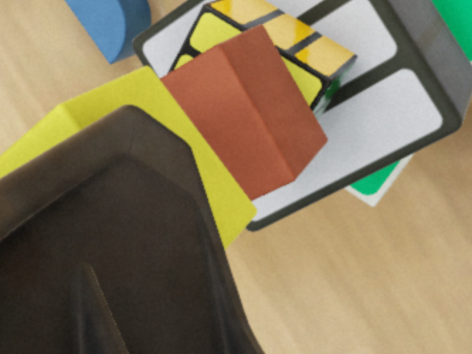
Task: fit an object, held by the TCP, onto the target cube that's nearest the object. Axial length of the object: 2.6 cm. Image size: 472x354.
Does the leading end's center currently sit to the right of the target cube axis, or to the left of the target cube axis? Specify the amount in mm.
0 mm
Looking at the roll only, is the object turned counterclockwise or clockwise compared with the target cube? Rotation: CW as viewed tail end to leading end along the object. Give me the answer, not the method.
Counterclockwise
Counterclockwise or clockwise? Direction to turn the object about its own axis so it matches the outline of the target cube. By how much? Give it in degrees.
Clockwise, 8°
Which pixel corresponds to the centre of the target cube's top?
(193, 146)
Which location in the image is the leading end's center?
(140, 184)
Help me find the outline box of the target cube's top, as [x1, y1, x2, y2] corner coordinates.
[99, 42, 297, 239]
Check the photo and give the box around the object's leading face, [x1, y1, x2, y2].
[33, 63, 260, 294]
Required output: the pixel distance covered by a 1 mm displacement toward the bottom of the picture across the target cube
5.6
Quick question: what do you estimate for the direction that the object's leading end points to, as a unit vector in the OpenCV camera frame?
[0.44, -0.28, 0.85]
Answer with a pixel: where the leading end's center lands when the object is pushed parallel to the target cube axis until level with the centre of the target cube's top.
(194, 144)
